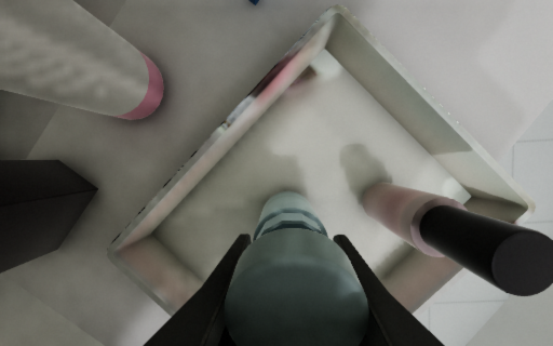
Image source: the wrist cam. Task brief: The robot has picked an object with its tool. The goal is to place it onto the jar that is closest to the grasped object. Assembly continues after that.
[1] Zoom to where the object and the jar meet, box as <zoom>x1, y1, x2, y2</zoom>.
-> <zoom>210, 146, 410, 346</zoom>
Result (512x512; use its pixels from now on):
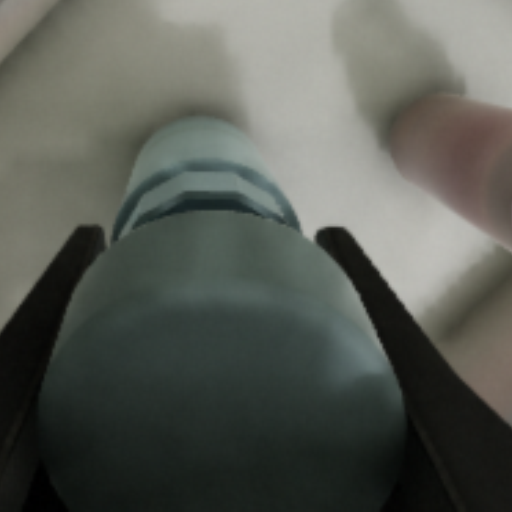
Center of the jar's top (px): [210, 288]
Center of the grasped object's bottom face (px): [213, 340]
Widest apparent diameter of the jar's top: 202 px
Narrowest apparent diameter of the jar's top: 193 px
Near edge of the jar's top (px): [200, 189]
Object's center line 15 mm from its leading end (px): [218, 439]
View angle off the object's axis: 41 degrees
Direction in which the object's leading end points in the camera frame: [0.04, -0.25, 0.97]
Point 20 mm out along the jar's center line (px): [217, 359]
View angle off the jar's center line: 27 degrees
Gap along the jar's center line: 19.2 mm
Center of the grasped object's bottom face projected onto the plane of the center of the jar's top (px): [207, 276]

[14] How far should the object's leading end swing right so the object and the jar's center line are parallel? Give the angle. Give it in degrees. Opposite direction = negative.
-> -2

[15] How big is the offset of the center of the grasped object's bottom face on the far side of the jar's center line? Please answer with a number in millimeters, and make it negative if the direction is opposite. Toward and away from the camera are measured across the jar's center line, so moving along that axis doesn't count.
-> -2.2

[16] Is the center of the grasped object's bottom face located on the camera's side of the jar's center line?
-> Yes

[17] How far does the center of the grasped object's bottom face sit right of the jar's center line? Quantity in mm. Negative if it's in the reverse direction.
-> -0.3

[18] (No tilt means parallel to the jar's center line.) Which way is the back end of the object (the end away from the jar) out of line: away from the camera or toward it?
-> Away from the camera

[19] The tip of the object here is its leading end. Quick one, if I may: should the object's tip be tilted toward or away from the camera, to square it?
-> Away
